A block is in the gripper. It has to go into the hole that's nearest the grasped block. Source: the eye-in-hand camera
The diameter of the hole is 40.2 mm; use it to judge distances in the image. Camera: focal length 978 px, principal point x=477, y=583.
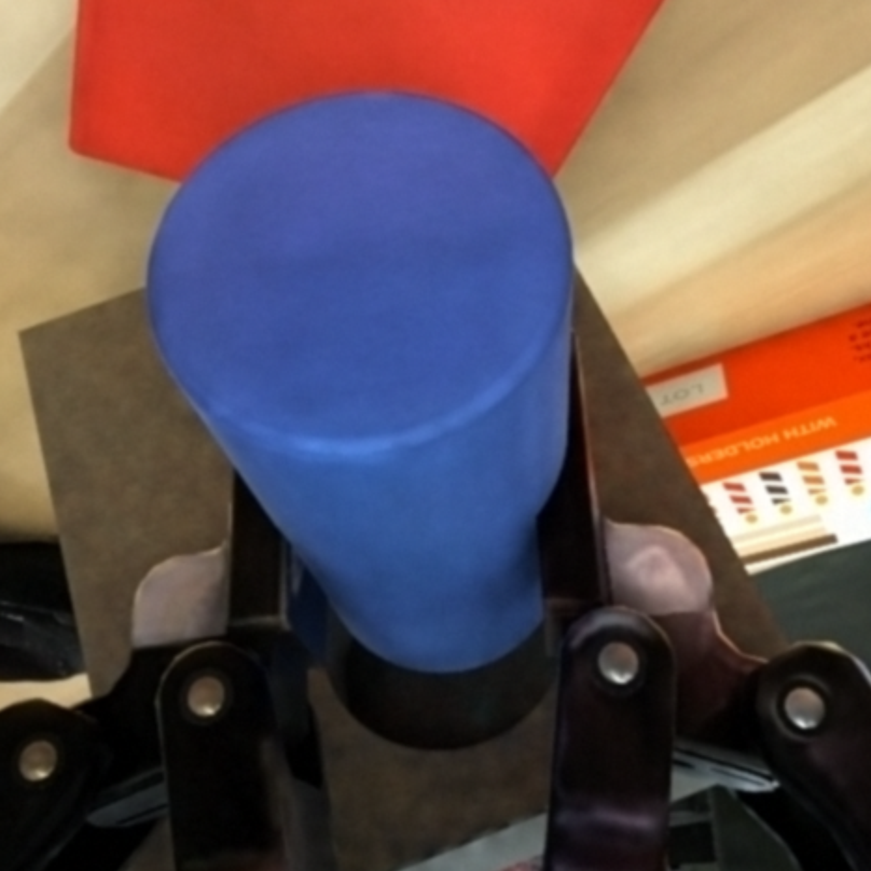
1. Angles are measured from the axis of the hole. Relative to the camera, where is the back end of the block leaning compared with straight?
Toward the camera
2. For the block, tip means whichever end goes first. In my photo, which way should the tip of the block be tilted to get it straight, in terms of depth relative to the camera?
Toward the camera
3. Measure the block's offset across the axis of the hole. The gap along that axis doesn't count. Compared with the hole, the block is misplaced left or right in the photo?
Right
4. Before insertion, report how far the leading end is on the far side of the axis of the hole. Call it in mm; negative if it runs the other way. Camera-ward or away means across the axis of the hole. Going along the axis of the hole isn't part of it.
+8.4
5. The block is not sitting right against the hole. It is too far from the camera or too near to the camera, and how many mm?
Too far from the camera, by 8.4 mm.
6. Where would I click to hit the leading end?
x=443, y=559
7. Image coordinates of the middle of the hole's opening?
x=442, y=629
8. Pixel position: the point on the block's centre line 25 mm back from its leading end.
x=425, y=496
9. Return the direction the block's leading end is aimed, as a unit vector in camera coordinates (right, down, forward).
[0.07, 0.32, 0.95]
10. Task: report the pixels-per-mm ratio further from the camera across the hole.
5.6
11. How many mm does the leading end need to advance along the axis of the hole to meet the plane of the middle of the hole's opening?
7.6 mm
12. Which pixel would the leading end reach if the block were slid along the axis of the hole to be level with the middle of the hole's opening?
x=449, y=579
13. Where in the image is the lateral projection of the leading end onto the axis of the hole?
x=436, y=611
